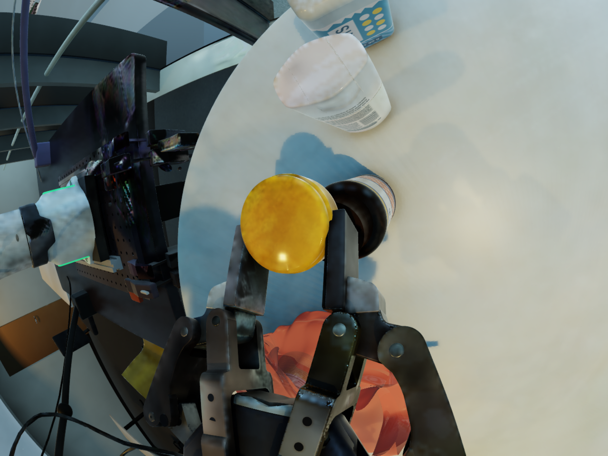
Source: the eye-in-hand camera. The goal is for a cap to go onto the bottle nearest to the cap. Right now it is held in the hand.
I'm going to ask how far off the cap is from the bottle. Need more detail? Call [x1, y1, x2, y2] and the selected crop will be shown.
[230, 120, 430, 320]
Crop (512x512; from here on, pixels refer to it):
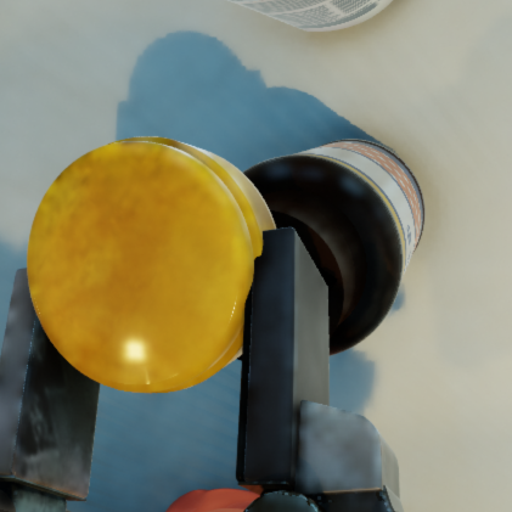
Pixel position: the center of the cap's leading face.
x=169, y=262
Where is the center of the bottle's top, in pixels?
x=263, y=290
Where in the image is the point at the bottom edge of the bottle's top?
x=260, y=367
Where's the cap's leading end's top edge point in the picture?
x=176, y=144
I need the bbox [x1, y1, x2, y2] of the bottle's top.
[187, 209, 344, 367]
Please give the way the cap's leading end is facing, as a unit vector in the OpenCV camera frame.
[0.42, -0.08, 0.90]
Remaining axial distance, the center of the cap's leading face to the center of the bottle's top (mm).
18.7 mm
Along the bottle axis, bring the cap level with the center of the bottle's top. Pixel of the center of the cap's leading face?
x=209, y=241
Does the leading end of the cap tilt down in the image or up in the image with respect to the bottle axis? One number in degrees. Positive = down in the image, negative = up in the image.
8
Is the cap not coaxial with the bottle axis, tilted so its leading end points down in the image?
yes
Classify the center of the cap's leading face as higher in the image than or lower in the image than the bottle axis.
higher
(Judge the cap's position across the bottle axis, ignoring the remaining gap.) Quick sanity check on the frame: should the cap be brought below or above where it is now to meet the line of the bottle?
Below
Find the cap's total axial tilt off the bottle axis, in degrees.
9
